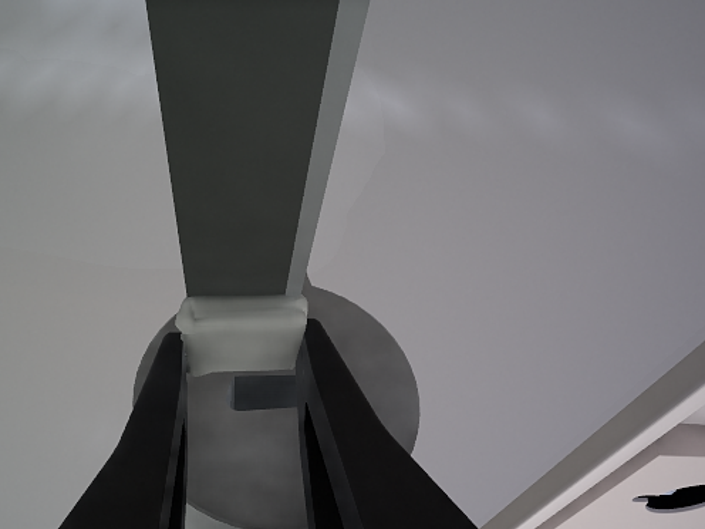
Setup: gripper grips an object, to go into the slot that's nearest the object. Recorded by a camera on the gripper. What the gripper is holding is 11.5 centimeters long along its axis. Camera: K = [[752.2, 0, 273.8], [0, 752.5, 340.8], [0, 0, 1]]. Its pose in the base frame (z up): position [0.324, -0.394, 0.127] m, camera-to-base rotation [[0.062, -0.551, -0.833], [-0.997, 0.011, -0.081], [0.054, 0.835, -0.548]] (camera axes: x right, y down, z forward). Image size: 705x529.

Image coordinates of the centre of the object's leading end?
[242, 361]
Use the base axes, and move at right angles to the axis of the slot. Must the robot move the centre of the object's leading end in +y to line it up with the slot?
No
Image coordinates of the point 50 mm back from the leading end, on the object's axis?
[248, 250]
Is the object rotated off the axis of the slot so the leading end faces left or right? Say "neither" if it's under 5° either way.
neither
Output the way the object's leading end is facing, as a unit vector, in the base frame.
[-0.97, -0.02, -0.25]
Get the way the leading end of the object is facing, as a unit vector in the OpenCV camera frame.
[-0.06, 0.32, 0.94]
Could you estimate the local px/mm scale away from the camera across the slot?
3.5
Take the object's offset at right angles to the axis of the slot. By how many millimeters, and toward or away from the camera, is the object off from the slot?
12.9 mm toward the camera.
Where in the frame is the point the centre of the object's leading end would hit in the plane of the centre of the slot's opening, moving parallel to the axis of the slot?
[239, 437]
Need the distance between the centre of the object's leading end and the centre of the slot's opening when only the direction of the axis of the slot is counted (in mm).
33.9 mm
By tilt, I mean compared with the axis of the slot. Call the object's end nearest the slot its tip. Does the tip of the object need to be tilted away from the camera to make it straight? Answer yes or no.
no
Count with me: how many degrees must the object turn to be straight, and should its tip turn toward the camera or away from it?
14 degrees, toward the camera.
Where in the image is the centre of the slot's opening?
[277, 392]
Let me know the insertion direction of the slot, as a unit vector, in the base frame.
[-1.00, -0.01, 0.00]
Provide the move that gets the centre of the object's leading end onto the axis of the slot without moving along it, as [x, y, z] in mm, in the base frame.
[0.1, -9.7, -11.9]
